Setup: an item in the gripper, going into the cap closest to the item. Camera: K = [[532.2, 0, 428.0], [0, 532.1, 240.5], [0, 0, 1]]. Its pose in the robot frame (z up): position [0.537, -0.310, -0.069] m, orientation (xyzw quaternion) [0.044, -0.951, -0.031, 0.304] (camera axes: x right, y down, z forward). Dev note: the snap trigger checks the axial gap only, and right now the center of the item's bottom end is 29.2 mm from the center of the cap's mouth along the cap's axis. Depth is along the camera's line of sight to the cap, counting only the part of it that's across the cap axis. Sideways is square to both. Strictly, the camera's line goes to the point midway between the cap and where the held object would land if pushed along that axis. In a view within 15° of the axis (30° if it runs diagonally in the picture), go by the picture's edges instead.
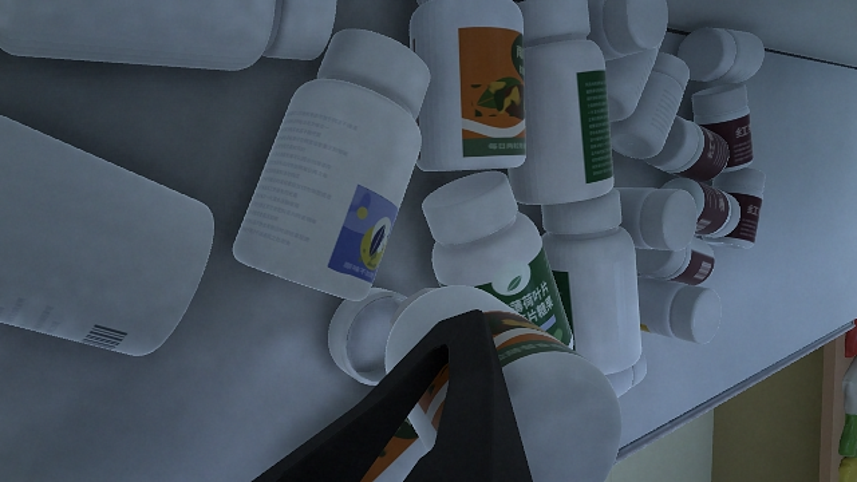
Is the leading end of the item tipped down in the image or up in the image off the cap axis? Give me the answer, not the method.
Up

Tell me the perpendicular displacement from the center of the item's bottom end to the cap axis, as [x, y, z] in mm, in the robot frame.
[1.7, 10.3, 0.0]

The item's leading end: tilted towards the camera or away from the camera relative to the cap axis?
Away

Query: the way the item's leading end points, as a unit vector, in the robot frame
[-0.26, -0.14, -0.96]

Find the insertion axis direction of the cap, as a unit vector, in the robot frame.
[0.00, 0.00, -1.00]

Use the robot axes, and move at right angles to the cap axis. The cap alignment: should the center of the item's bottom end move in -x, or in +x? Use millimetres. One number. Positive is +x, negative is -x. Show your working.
Move down in the image ≈ 10.2 mm, along [0.35, 0.93, 0.00]
Move away from the camera ≈ 2.1 mm, along [-0.93, 0.35, 0.00]
x: 10.2 × 0.35 + 2.1 × -0.93 = 1.6 mm
=> 1.6

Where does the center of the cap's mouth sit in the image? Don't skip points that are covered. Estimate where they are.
(385, 339)

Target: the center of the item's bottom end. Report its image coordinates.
(431, 330)

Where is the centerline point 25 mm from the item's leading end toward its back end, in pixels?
(457, 357)

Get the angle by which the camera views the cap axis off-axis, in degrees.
34

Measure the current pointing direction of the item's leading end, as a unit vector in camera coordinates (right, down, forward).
[-0.33, -0.21, 0.92]

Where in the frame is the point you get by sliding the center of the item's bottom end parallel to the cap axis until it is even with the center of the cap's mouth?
(391, 314)

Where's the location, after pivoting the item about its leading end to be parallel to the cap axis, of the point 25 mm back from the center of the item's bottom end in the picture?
(475, 347)

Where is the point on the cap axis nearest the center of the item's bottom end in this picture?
(425, 357)
